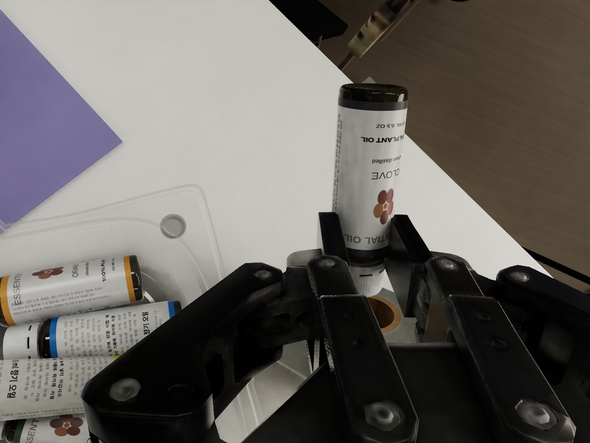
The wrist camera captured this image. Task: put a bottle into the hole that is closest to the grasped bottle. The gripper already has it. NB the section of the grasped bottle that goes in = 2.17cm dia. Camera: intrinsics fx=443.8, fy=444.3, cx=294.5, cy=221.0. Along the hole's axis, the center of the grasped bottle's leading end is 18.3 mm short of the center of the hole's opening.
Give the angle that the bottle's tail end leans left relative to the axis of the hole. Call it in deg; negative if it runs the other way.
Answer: 1.1

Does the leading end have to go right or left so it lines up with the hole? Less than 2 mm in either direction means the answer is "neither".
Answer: Right

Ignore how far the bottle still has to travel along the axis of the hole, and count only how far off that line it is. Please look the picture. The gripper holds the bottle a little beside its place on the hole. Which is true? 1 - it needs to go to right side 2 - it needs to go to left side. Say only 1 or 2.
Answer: 1

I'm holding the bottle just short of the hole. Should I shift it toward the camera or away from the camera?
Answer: I should shift it away from the camera.

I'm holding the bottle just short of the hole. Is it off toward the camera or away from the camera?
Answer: It's off toward the camera.

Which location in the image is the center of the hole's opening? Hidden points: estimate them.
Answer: [366, 312]

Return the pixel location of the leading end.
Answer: [355, 284]

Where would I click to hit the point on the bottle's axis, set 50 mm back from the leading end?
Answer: [366, 166]

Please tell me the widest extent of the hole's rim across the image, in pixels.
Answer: 56 px

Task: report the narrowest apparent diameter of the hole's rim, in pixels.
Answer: 32 px

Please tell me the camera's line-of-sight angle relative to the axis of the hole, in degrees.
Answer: 55.7 degrees

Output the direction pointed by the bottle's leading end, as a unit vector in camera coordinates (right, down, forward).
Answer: [-0.02, 0.92, 0.39]

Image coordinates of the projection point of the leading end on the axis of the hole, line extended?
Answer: [370, 276]

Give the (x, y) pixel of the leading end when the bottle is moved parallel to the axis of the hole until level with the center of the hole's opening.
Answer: [351, 321]

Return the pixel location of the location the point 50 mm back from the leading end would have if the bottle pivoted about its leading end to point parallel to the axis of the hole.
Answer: [368, 167]
